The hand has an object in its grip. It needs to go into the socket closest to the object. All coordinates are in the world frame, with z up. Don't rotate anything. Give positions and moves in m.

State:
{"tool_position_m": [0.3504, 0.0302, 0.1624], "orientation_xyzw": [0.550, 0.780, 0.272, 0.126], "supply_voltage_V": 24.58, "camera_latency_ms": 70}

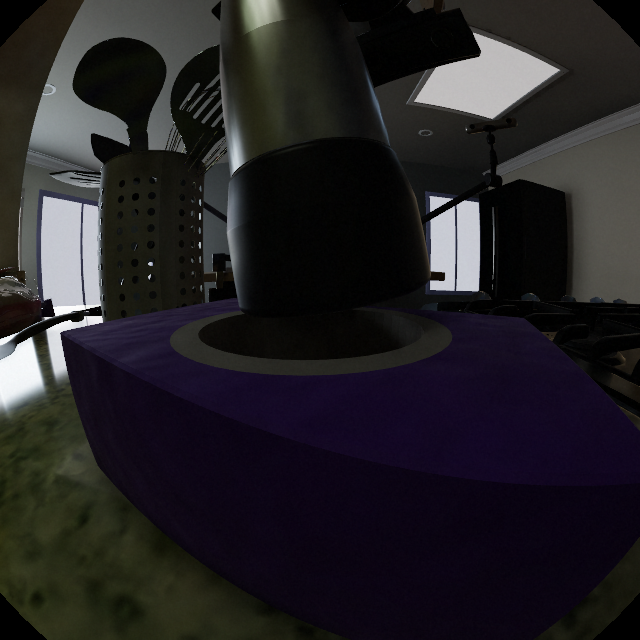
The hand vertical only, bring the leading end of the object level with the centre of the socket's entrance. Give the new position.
[0.3504, 0.0302, 0.1546]
